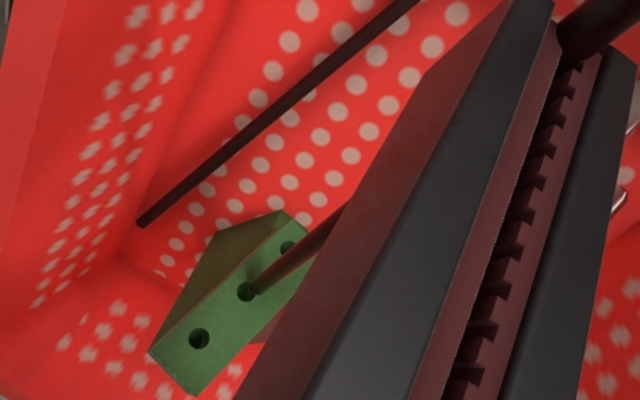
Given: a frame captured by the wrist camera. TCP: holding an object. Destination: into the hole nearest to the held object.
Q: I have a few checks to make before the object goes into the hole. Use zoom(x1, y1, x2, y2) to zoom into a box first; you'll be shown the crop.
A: zoom(200, 240, 300, 340)
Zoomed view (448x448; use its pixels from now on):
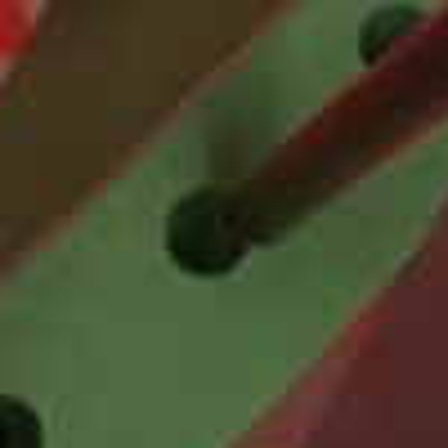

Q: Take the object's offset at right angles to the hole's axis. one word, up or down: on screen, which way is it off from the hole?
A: up

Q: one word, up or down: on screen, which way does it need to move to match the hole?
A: down

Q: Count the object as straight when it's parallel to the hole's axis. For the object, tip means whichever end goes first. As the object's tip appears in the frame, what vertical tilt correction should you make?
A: Tip tilted up

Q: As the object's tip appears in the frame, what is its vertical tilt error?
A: Tip tilted down

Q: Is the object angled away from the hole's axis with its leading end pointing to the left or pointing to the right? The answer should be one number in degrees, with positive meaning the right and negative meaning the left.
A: -2.3

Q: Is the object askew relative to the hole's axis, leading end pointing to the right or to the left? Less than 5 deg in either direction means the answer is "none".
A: none
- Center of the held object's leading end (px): (257, 211)
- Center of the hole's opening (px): (208, 231)
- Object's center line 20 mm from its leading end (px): (346, 141)
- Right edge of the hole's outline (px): (251, 233)
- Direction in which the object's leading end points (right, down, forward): [-0.38, 0.36, 0.85]

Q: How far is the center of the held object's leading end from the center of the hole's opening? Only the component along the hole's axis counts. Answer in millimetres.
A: Unclear from nearly end-on: probably 0 to 9 mm. A side view would settle it.
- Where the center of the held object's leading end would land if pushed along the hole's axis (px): (247, 216)
